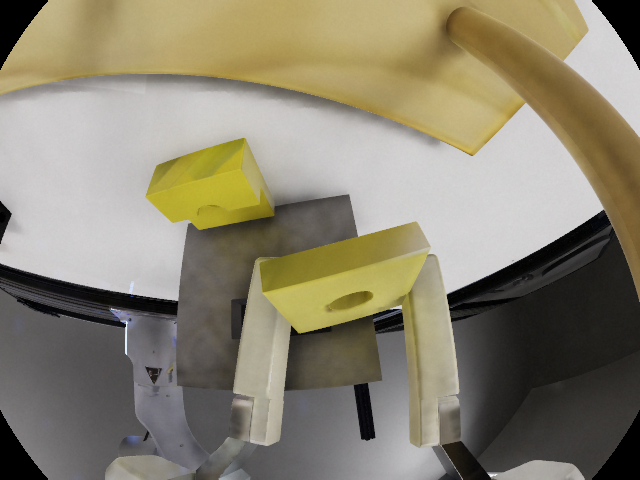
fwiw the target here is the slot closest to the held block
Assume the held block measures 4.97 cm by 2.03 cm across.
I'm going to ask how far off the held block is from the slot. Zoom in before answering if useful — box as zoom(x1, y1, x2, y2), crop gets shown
zoom(110, 70, 500, 460)
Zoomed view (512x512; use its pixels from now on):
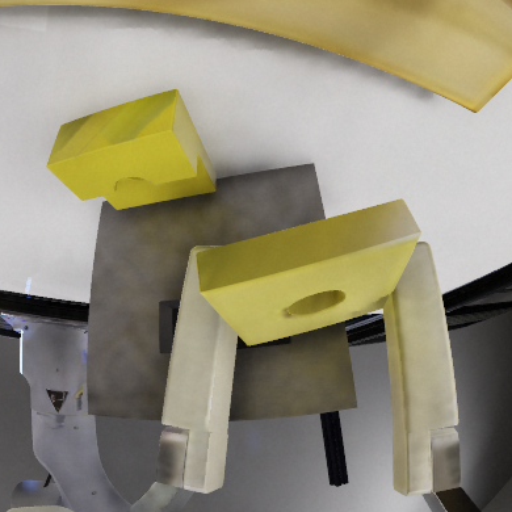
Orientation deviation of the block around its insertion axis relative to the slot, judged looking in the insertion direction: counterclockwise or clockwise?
counterclockwise
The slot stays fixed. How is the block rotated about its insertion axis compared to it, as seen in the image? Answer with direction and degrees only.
counterclockwise 8 degrees
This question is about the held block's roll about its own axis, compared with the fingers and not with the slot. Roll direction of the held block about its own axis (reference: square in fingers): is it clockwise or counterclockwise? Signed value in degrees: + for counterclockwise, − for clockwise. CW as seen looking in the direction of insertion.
15
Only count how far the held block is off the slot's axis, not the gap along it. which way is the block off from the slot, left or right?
right
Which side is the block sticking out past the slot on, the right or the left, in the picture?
right
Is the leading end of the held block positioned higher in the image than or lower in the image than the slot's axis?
Higher
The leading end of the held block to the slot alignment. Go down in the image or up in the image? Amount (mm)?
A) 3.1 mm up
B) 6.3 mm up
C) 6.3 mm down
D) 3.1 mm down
C
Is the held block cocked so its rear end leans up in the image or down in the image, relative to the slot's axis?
Up
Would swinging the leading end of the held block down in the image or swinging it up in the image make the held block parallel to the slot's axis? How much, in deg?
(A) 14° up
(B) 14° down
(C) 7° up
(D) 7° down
C
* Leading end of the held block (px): (310, 302)
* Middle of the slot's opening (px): (220, 322)
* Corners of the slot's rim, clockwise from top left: (159, 301), (284, 287), (291, 343), (159, 353)
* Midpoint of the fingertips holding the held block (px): (311, 253)
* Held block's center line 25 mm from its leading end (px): (307, 273)
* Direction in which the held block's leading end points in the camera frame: [0.12, 0.55, 0.82]
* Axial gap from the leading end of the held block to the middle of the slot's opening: 2.8 mm
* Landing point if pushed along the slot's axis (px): (310, 304)
